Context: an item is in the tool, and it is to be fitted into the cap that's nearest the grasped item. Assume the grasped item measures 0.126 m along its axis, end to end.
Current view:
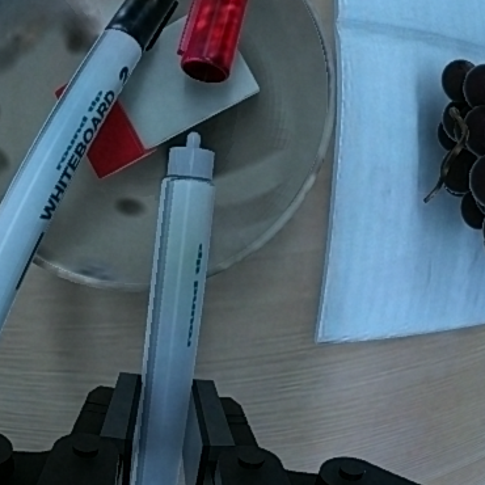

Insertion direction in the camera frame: [0.26, -0.96, 0.13]
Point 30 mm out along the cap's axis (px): (177, 170)
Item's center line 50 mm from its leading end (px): (173, 324)
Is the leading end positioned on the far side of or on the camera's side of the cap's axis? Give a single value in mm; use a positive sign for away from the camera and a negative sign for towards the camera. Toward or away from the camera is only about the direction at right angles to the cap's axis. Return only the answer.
-7.1
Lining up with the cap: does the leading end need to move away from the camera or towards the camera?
Away
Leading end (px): (194, 132)
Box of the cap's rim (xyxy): [182, 61, 225, 82]
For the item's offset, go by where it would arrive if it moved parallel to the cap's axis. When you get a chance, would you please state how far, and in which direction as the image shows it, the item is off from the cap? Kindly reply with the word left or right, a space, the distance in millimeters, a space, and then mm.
right 1.6 mm
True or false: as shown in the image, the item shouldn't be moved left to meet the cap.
False
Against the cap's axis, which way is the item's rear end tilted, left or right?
Right
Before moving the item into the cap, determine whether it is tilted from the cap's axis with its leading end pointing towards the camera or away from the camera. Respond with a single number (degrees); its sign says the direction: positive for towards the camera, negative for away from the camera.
4
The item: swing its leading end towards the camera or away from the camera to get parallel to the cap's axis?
Away
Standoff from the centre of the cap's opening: 20.5 mm
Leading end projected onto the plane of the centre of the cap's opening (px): (212, 63)
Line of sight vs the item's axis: 78°
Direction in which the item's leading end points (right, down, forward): [0.11, -0.99, 0.05]
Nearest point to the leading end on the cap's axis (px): (186, 137)
